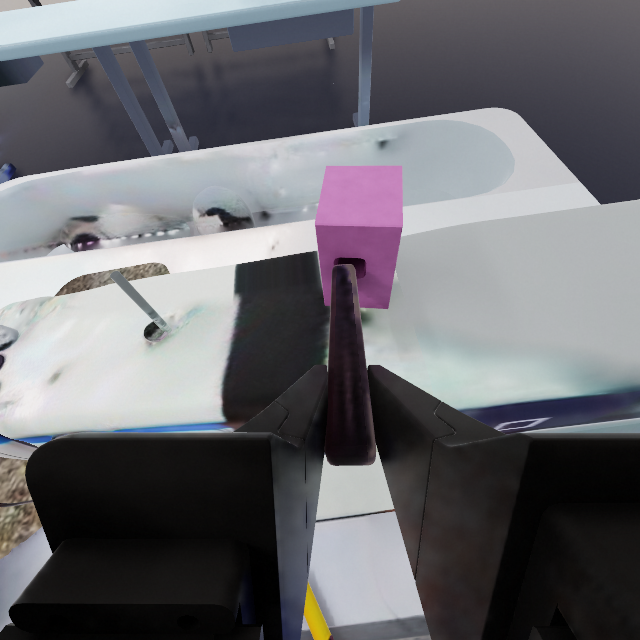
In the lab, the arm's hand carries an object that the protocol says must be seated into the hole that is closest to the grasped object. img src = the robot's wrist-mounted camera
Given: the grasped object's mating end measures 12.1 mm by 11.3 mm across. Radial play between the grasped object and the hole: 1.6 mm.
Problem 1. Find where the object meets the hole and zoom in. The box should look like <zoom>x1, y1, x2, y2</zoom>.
<zoom>280, 240, 390, 350</zoom>
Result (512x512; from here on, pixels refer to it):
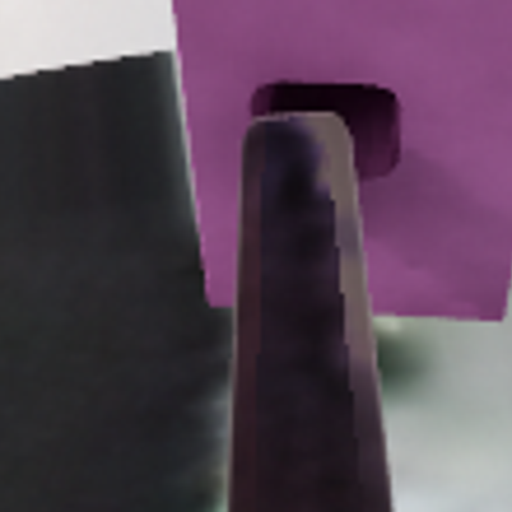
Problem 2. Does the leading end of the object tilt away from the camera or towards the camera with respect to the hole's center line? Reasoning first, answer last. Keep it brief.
If it were straight, the object would be seen about 50° from end-on
It's seen about 38° from end-on
Its rear end leans 50 - 38 = 12° towards the camera, so its leading end points away from the camera
=> Away
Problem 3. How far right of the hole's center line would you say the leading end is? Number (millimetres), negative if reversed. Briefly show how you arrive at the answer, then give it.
Leading end at [297, 147], hole at [325, 132]
Gap along the axis ≈ 2.1 mm
Pushed straight in, it lands at [298, 132]
Its miss has a component of 26.3 px left
Scale that way ≈ 9.77 px/mm
Offset = 26.3 / 9.77 = 2.7 mm
=> -2.7
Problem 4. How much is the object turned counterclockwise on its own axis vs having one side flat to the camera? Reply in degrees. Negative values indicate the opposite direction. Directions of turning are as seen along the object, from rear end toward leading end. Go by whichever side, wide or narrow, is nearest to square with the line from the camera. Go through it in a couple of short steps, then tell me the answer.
Across its leading end, its midline runs from [246, 151] to [347, 144]
Square to the camera, that would run from [246, 150] to [347, 145]
So it's rolled about 2° counterclockwise
=> 2
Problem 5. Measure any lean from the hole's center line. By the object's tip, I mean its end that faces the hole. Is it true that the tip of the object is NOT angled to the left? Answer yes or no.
no
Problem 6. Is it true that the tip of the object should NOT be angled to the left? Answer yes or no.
yes
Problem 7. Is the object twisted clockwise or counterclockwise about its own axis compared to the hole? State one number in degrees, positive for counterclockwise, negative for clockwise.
3
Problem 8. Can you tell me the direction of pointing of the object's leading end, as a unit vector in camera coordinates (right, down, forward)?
[0.03, -0.73, 0.68]
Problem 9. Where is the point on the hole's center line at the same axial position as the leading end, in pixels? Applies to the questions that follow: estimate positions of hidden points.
[323, 148]
